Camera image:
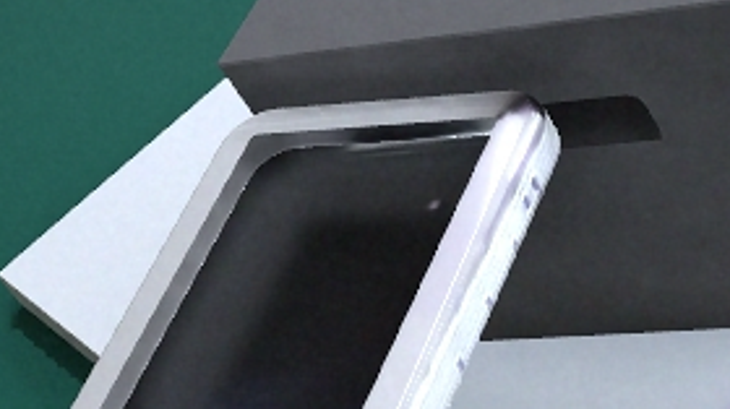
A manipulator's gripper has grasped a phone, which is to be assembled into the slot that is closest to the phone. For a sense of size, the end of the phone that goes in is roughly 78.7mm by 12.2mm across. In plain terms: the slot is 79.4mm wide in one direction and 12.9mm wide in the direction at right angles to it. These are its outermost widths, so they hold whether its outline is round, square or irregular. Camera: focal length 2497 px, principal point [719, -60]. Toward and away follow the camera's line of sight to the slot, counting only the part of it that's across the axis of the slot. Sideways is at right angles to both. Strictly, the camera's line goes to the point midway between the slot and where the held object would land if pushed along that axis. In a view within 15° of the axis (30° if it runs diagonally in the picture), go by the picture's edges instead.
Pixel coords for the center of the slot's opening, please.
[489, 133]
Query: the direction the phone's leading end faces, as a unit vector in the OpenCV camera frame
[0.28, -0.67, 0.69]
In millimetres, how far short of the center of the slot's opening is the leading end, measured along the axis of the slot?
2.7 mm
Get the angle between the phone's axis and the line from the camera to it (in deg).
53°
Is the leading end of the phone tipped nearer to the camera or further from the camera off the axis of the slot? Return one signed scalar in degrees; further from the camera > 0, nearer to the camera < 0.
0
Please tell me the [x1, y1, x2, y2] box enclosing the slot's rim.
[323, 93, 665, 169]
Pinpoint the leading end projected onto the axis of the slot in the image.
[484, 142]
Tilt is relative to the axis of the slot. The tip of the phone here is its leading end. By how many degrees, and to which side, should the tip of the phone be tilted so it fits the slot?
2° to the right
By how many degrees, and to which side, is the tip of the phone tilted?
2° to the left
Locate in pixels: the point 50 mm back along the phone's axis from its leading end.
[308, 301]
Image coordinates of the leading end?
[402, 115]
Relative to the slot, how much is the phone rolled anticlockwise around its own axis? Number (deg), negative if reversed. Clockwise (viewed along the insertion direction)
-3
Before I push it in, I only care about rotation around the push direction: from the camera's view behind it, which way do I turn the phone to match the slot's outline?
Counterclockwise
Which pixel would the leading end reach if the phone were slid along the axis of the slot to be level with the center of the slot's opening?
[407, 106]
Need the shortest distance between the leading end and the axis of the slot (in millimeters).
18.1 mm
